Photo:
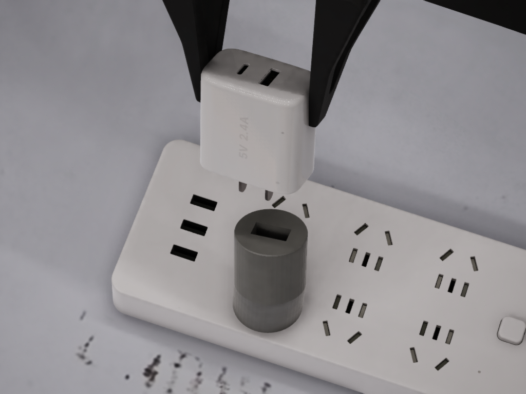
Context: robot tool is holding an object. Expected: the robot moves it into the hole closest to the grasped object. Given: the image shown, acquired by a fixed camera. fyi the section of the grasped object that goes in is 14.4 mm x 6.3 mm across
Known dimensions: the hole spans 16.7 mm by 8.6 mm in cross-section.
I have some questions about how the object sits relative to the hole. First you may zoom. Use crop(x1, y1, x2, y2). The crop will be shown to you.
crop(170, 120, 350, 300)
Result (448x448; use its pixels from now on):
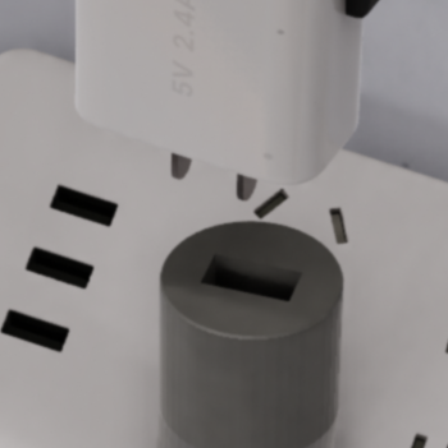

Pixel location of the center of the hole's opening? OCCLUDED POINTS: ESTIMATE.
(251, 277)

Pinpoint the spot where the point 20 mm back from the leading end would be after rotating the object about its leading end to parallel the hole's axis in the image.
(215, 98)

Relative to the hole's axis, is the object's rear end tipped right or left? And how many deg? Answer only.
Right, 1 degree

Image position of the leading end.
(214, 186)

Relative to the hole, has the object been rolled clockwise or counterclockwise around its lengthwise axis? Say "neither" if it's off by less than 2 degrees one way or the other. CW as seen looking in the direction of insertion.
Clockwise

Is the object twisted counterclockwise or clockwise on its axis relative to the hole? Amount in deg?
Clockwise, 9 degrees

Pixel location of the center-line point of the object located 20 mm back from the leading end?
(216, 98)

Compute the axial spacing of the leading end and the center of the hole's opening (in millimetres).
14.7 mm

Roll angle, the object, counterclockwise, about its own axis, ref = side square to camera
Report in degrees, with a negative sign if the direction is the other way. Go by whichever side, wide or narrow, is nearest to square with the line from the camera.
-25

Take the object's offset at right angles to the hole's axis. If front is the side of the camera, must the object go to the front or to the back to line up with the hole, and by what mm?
To the front, 7.8 mm.

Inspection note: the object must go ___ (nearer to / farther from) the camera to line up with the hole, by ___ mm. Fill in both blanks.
Nearer to, 7.8 mm

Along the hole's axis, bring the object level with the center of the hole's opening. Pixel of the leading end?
(213, 249)

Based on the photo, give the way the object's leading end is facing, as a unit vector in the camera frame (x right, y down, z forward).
[-0.02, 0.78, 0.62]

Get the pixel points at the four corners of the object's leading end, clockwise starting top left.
(184, 166), (256, 190), (243, 206), (171, 182)

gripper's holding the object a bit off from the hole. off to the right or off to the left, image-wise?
to the left

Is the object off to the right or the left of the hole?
It's off to the left.
